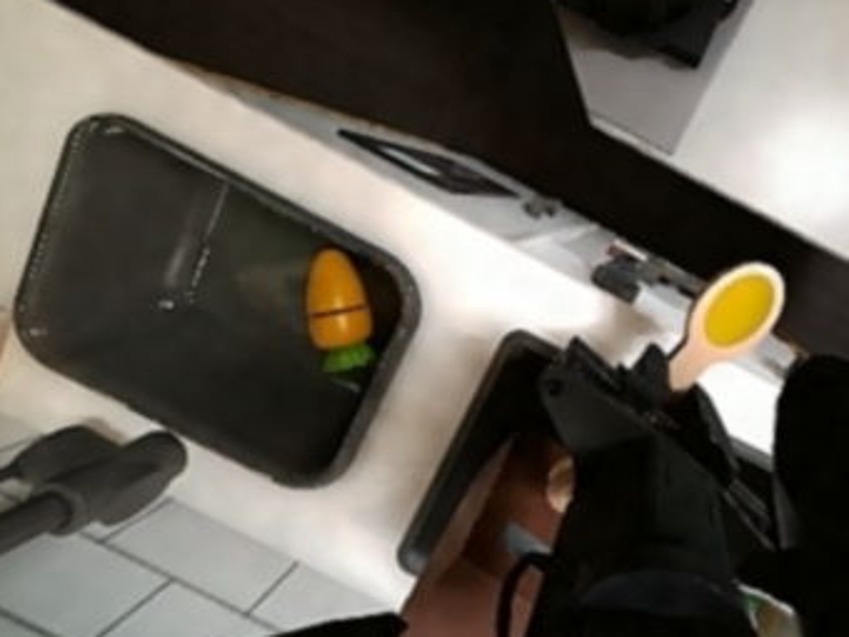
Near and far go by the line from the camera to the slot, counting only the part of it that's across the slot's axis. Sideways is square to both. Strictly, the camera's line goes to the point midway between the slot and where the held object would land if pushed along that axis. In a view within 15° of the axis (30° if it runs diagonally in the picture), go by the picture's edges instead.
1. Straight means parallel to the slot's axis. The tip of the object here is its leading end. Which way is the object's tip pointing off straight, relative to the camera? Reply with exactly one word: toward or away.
toward
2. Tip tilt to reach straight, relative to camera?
5° away from the camera.
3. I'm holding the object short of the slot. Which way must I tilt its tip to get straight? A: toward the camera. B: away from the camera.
B
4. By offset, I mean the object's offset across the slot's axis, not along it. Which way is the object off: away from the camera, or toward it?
away
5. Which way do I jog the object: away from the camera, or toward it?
toward
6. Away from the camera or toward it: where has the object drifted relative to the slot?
Away from it
